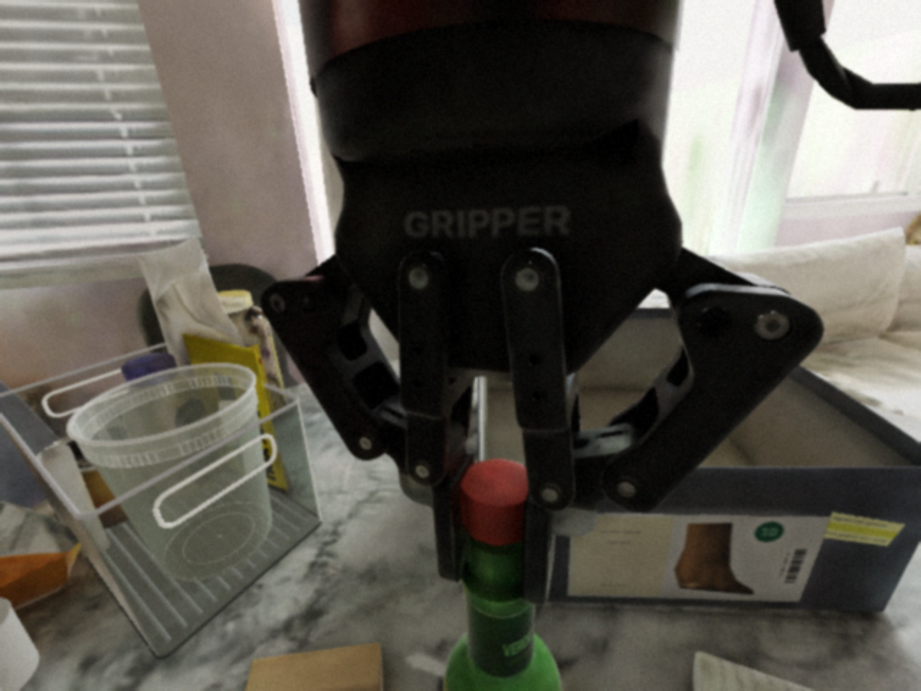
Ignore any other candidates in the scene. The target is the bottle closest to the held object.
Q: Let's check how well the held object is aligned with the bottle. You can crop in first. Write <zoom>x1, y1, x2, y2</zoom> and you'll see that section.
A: <zoom>420, 410, 570, 560</zoom>
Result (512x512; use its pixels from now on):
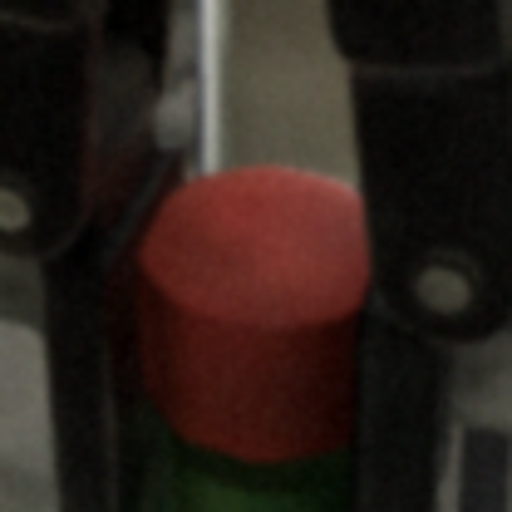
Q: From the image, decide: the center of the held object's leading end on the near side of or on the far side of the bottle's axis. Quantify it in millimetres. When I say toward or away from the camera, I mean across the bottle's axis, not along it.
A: 0.4 mm to the far side
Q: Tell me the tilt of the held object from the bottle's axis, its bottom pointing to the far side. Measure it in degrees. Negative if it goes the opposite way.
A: -2
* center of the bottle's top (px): (269, 403)
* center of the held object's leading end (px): (267, 365)
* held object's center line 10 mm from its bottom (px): (264, 279)
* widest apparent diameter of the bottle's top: 214 px
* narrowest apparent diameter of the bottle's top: 168 px
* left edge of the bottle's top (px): (161, 399)
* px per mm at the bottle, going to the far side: 8.3
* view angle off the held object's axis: 47°
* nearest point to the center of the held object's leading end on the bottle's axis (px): (269, 369)
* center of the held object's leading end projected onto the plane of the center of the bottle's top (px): (267, 399)
